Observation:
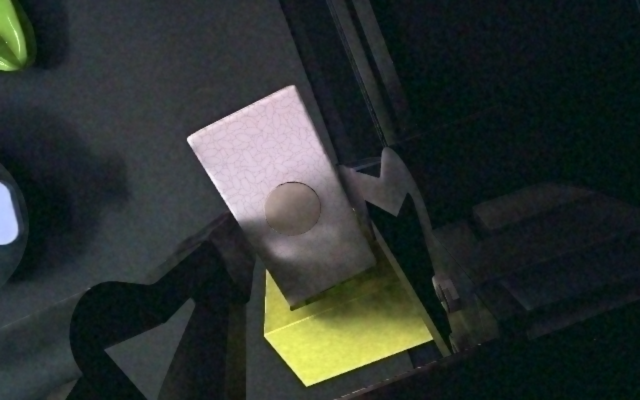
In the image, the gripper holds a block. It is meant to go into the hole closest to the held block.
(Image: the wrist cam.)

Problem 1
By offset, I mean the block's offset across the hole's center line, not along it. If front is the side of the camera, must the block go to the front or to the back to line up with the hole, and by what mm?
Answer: To the back, 2 mm.

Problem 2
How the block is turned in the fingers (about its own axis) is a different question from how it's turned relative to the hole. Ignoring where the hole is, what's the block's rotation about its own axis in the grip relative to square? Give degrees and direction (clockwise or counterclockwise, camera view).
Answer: 5° counterclockwise

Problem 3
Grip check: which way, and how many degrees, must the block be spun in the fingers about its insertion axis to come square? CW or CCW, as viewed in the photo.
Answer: CW 5°

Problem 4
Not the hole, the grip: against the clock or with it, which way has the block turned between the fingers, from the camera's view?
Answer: against

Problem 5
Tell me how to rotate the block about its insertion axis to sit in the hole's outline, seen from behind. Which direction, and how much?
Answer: Clockwise, 7 degrees

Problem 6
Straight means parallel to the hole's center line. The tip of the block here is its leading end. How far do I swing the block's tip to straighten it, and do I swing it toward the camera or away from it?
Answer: 9°, away from the camera
